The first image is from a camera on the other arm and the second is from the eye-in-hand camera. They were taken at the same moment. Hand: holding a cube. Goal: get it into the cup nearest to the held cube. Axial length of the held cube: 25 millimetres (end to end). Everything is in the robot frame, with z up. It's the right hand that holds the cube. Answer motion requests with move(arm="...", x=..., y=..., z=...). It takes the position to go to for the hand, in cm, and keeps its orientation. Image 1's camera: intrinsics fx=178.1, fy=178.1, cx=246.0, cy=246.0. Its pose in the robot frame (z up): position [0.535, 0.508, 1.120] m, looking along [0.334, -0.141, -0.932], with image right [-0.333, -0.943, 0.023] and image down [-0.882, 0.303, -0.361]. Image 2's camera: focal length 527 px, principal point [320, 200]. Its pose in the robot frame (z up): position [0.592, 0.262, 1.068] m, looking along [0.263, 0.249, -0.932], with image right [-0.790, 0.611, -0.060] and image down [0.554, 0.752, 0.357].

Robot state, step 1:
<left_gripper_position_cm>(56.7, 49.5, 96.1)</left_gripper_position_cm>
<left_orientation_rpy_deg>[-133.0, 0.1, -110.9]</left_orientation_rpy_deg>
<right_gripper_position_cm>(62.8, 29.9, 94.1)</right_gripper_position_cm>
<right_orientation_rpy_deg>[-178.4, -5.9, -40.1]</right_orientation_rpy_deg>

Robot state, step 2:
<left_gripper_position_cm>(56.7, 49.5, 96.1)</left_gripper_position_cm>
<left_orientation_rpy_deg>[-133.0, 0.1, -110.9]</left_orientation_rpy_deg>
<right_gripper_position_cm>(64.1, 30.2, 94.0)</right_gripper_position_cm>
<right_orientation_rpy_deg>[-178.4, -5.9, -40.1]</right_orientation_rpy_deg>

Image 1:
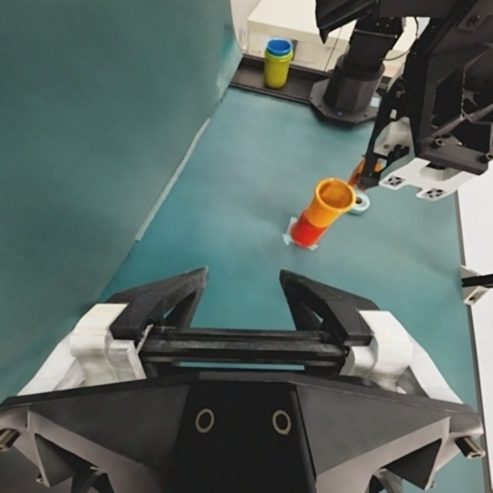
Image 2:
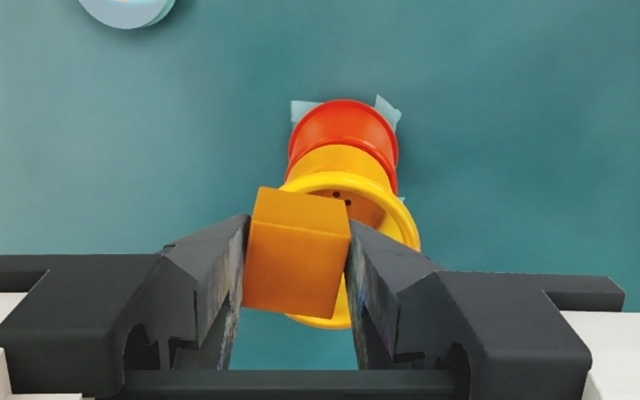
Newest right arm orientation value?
[-178.4, -5.9, -40.1]
